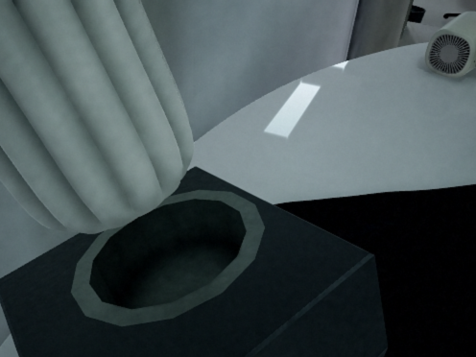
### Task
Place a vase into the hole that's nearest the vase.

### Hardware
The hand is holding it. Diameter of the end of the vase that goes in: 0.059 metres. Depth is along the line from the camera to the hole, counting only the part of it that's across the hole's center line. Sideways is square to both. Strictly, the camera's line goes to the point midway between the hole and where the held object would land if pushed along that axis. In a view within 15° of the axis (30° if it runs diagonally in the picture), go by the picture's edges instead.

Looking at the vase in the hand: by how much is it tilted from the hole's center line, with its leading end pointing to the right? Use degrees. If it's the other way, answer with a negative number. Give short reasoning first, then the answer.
Leading end at (125, 189)
50 mm back along its center line: (42, 44)
If it were straight, that would be at (55, 39)
The difference has a component of 14.2 px to the left
At about 3.77 px/mm, that's 14.2 / 3.77 = 3.8 mm
Its tail end leans asin(3.8 / 50) = 4° that way, so its leading end points to the right
=> 4
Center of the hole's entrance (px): (167, 246)
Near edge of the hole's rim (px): (190, 294)
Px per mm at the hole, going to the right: 2.8
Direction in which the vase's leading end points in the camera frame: [0.33, 0.80, 0.51]
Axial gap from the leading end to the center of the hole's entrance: 28.4 mm
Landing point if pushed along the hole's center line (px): (155, 254)
